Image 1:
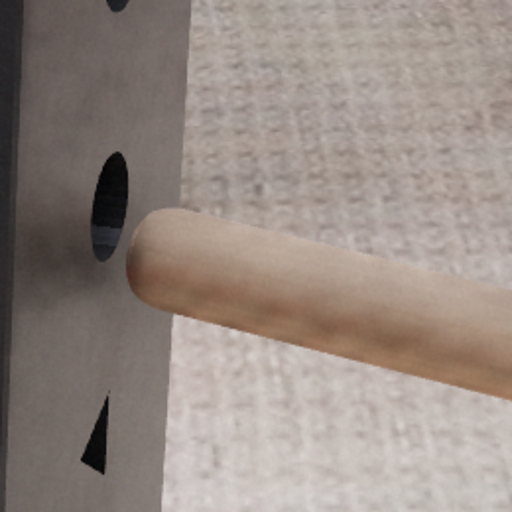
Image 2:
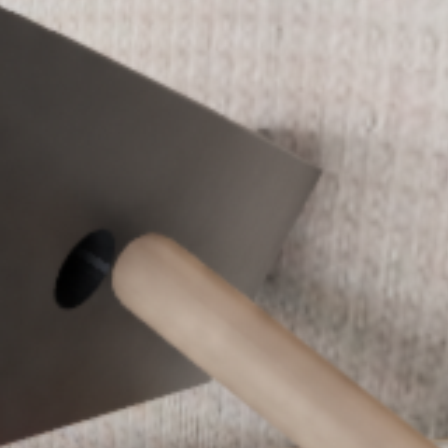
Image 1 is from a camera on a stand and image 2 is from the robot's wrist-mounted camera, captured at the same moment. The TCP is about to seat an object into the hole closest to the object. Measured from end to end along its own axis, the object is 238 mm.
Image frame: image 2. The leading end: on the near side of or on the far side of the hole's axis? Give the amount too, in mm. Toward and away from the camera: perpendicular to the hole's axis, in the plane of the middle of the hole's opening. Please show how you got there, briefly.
Image 2: leading end at (128, 256), hole at (85, 269)
Image 1: leading end at (137, 251), hole at (110, 206)
Let g be the gap along the axis, d the offset away from image 2's camera, and s the offset downward in image 2
s ≈ -6.2 mm
In image 2 it looks 5.5 mm out along the axis: 0.87 g + 0.49 d + 0.01 s = 5.5
In image 1 it looks 5.8 mm across the axis (down is positive): 1.0 d + 0.03 s = 5.8
Solving: g = 3.0 mm, d = 6.0 mm
Final answer: far side, 6.0 mm
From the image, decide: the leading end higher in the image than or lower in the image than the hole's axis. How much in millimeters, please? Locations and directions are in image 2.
higher, 6.2 mm
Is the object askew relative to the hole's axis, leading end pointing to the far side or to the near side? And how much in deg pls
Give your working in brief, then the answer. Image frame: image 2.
Leading end at (128, 256)
30 mm back along its center line: (255, 353)
If it were straight, that would be at (261, 338)
The difference has a component of 3.7 px to the far side
At about 1.48 px/mm, that's 3.7 / 1.48 = 2.5 mm
Its tail end leans asin(2.5 / 30) = 5° that way, so its leading end points to the near side
Final answer: near side, 5°
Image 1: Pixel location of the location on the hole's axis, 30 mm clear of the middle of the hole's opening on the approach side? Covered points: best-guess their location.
(312, 235)
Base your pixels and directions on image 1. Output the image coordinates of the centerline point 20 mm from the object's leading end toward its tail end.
(264, 282)
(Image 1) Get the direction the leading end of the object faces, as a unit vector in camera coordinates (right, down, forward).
[-0.91, -0.23, 0.35]
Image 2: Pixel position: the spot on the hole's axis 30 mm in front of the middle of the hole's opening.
(218, 355)
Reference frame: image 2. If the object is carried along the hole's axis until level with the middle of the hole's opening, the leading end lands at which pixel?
(116, 249)
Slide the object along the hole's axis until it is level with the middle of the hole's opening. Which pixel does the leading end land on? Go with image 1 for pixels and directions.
(117, 248)
